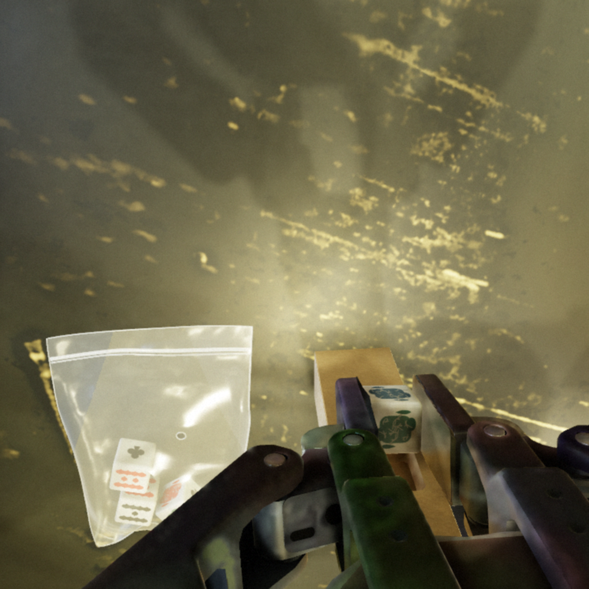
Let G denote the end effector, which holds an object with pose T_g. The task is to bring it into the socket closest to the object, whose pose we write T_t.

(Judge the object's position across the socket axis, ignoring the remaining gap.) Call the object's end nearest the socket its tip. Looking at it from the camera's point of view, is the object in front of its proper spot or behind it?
behind

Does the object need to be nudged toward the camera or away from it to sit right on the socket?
Toward it

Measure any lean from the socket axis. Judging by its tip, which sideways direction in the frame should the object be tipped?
Left

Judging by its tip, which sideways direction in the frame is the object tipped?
Right

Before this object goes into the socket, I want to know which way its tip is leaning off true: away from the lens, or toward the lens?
Toward the lens

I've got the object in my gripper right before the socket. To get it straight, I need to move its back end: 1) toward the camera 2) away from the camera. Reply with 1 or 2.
1

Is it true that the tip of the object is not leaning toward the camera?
No
